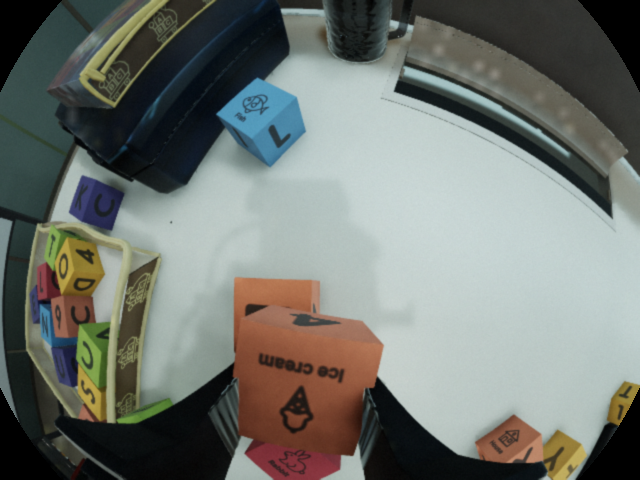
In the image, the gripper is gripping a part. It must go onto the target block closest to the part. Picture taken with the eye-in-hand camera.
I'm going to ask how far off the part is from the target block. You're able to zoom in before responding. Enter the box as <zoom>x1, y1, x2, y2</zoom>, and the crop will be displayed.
<zoom>190, 170, 480, 460</zoom>
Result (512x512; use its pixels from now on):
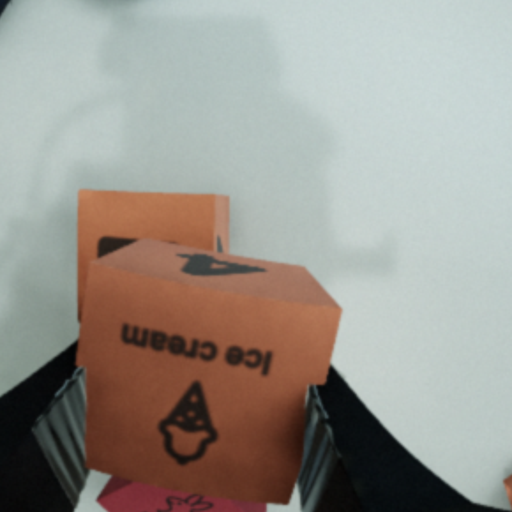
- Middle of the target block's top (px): (141, 263)
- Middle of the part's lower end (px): (209, 329)
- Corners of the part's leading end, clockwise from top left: (143, 237), (305, 266), (273, 409), (121, 380)
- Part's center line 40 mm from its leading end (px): (197, 384)
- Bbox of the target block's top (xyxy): [77, 188, 215, 337]
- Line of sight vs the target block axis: 19 degrees
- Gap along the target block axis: 12.6 mm
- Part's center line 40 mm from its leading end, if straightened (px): (183, 380)
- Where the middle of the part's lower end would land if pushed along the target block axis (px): (215, 318)
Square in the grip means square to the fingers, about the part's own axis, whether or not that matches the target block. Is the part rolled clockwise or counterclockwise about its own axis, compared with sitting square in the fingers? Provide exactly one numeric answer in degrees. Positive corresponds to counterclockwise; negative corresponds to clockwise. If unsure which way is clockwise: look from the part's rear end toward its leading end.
-8
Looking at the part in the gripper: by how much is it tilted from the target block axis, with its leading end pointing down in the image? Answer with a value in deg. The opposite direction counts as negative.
-1
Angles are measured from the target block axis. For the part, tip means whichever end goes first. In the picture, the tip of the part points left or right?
left
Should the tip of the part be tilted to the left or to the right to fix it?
The tip should be tilted to the right.
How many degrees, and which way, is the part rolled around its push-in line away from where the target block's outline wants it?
10° clockwise.
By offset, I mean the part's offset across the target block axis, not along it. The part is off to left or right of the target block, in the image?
Right
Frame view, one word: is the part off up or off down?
down
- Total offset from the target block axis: 31.0 mm
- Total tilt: 4 degrees
